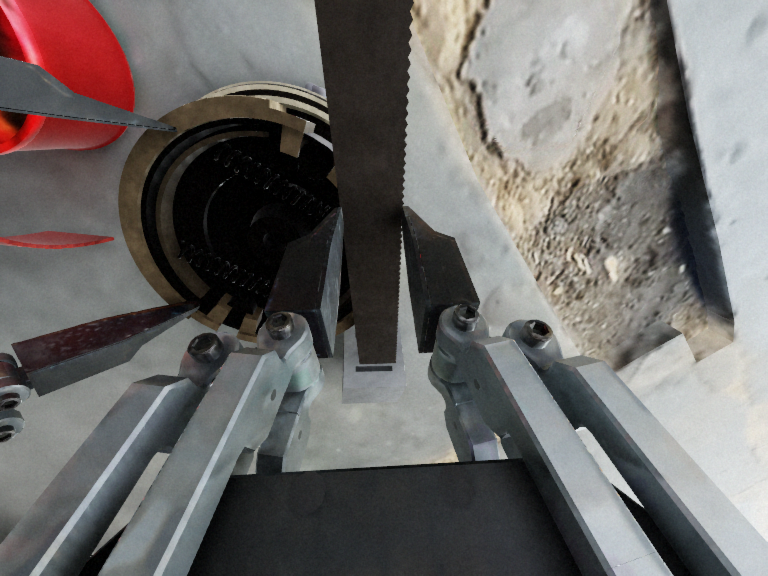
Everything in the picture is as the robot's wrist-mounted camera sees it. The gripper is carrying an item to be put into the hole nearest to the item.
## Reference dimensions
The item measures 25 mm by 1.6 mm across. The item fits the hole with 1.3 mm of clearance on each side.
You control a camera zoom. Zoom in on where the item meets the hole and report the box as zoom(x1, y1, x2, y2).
zoom(290, 250, 440, 400)
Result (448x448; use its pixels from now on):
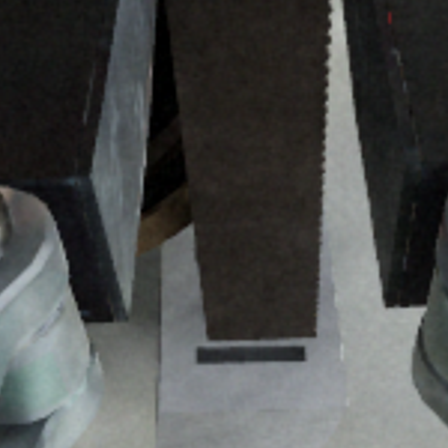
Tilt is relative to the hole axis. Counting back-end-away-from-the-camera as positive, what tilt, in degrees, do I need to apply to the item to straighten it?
-7 degrees
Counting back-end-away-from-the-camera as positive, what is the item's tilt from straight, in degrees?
7 degrees
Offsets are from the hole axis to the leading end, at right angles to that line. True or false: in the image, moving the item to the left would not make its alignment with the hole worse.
True
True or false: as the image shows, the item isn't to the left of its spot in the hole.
True
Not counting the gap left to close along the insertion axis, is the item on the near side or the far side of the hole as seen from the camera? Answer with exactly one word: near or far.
near
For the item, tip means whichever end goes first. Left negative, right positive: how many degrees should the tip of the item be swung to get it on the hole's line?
-10°
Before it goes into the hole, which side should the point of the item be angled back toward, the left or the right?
It should be angled back toward the left.
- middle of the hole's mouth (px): (251, 354)
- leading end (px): (262, 336)
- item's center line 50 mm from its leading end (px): (257, 192)
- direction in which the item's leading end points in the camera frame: [0.00, 0.73, 0.69]
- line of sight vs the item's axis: 31 deg
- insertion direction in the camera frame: [-0.14, 0.59, 0.79]
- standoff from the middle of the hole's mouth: 1.87 cm
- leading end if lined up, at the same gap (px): (260, 325)
